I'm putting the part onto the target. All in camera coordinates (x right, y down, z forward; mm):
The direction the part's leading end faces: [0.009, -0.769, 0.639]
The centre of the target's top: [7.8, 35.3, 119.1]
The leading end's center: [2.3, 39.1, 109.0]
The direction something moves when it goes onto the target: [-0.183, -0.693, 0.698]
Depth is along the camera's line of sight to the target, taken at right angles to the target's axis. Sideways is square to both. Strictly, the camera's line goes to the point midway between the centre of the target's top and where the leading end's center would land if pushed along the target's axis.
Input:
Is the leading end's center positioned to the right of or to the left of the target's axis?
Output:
left
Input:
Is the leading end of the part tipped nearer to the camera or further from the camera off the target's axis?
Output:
nearer
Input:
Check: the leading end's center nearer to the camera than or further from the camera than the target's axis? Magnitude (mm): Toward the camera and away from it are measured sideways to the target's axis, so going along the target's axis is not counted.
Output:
nearer, 5 mm
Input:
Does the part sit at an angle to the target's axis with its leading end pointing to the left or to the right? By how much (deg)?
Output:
right, 12°
